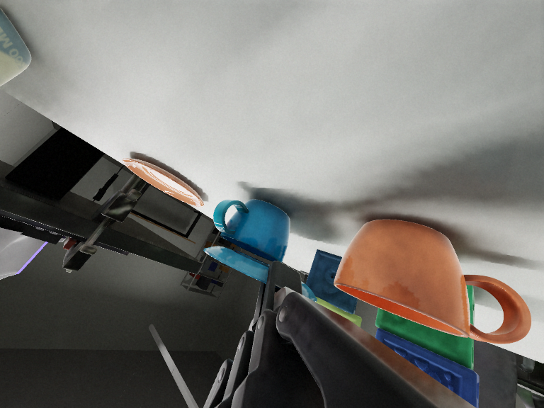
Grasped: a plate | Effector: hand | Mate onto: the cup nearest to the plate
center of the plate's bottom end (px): (263, 262)
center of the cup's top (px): (250, 249)
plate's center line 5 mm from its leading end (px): (261, 268)
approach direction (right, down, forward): [0.40, -0.85, 0.34]
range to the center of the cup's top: 16.7 cm
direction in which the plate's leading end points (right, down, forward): [0.39, -0.88, 0.28]
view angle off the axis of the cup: 85°
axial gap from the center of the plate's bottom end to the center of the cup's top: 5.2 mm
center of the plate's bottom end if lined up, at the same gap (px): (248, 255)
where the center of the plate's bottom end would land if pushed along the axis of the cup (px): (266, 256)
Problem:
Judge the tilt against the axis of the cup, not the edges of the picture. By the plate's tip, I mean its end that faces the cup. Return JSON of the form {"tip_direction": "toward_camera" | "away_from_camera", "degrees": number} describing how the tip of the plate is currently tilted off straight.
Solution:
{"tip_direction": "toward_camera", "degrees": 4}
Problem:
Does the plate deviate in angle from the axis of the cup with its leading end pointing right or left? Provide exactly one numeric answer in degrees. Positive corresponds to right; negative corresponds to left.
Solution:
-1
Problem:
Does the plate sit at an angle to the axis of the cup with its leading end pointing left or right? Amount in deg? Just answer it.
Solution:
left, 1°
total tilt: 4°
